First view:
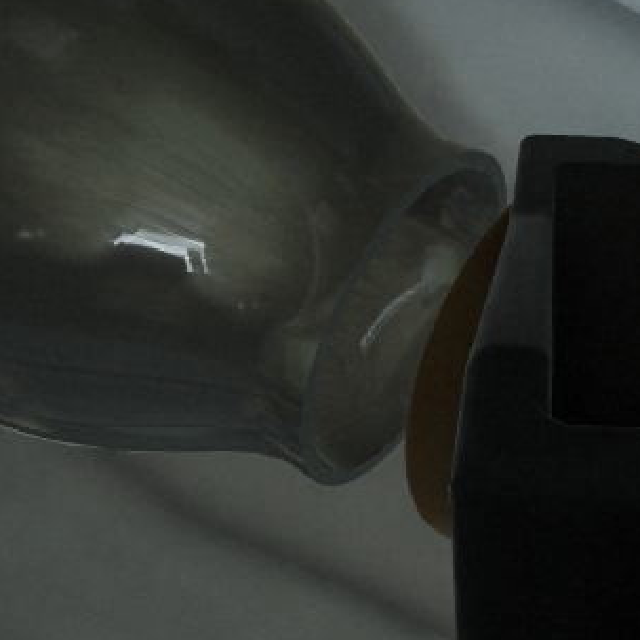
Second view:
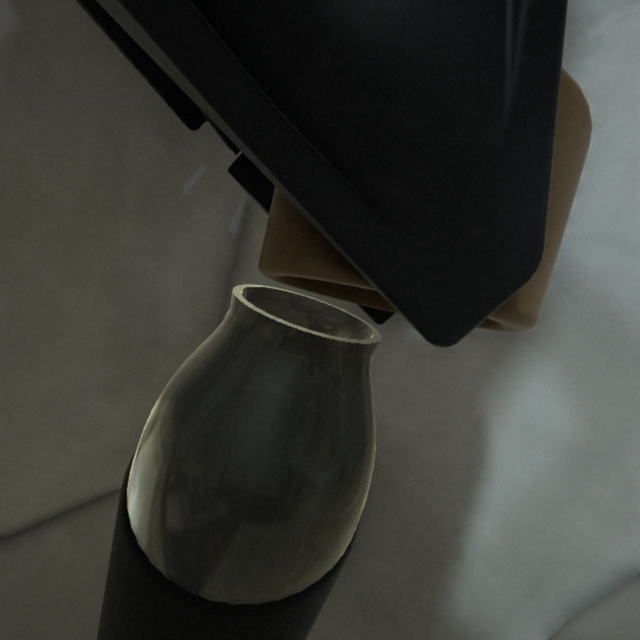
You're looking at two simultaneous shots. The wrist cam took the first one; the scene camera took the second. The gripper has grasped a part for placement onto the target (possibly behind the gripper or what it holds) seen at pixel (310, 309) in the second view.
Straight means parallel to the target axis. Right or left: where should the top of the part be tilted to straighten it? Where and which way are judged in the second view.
right

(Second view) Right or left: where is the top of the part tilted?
left

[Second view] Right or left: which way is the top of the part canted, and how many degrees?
Left, 6.5 degrees

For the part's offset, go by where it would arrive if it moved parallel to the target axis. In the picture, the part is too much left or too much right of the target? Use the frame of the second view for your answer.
Too much right

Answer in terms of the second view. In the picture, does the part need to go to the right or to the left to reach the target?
It needs to go to the left.

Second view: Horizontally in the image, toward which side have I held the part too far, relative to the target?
The right.

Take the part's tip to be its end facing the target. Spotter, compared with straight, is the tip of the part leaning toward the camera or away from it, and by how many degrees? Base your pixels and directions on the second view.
Toward the camera, 10.3°

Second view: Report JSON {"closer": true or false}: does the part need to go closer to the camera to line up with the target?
{"closer": false}

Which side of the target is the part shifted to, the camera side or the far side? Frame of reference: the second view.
The camera side, 11.8 mm.
